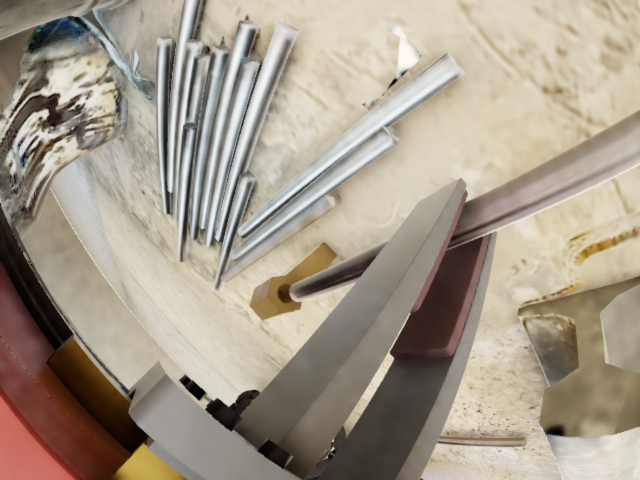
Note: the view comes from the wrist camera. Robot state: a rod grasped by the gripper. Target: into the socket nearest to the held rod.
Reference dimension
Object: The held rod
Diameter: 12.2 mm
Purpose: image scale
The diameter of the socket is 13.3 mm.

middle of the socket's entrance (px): (286, 293)
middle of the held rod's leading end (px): (297, 292)
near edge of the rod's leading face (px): (289, 296)
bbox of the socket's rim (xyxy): [277, 283, 295, 303]
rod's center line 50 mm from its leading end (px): (340, 275)
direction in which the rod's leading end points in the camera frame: [-0.51, 0.32, 0.80]
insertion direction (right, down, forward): [-0.53, 0.35, 0.77]
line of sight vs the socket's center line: 29 deg
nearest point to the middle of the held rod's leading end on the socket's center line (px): (291, 291)
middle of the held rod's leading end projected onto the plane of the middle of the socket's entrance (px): (291, 295)

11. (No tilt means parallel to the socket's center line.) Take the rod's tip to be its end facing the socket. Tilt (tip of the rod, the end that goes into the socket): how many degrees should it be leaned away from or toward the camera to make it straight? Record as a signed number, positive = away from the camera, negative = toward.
-2°

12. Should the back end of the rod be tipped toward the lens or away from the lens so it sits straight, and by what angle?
Away from the lens, 2°

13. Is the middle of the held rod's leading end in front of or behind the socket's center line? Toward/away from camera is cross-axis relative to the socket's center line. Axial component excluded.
behind

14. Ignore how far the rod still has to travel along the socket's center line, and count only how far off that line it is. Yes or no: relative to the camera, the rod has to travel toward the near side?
Yes
